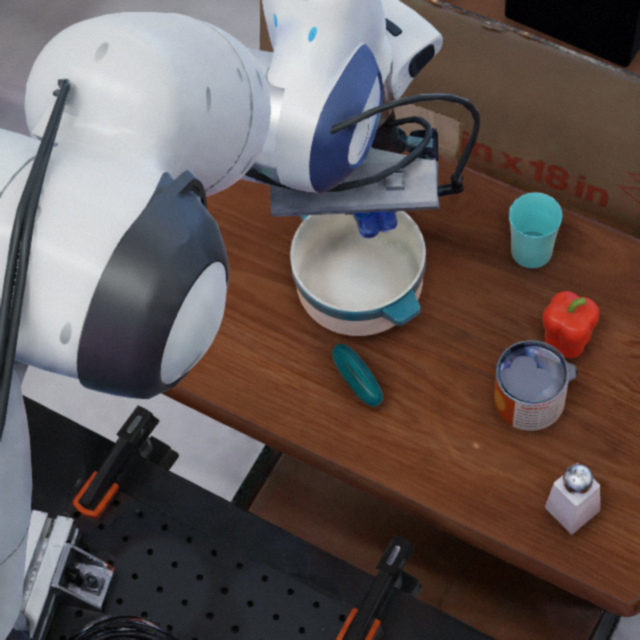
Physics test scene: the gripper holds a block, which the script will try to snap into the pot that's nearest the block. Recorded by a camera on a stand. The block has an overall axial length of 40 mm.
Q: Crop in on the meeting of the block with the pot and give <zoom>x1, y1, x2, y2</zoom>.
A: <zoom>200, 70, 530, 400</zoom>
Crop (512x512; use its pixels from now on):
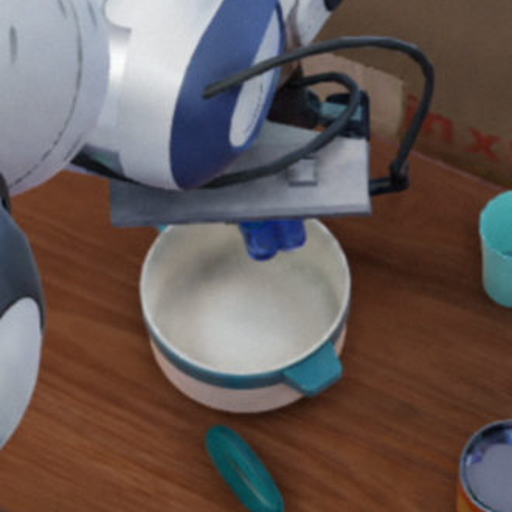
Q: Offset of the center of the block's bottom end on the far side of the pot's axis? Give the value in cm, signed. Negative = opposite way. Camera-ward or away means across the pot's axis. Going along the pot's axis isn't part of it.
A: 2.38
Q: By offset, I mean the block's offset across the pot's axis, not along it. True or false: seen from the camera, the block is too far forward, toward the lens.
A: False
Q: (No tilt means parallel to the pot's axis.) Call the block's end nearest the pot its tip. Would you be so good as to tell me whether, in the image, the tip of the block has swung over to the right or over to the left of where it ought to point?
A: It has swung 5° over to the right.
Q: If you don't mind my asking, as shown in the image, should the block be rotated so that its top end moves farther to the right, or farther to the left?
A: Its top end should move 5° farther to the right.
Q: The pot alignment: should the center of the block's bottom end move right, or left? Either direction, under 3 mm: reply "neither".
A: left
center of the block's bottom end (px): [271, 230]
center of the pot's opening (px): [244, 282]
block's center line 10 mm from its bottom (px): [269, 222]
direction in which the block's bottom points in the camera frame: [0.15, 0.42, 0.90]
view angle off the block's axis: 29°
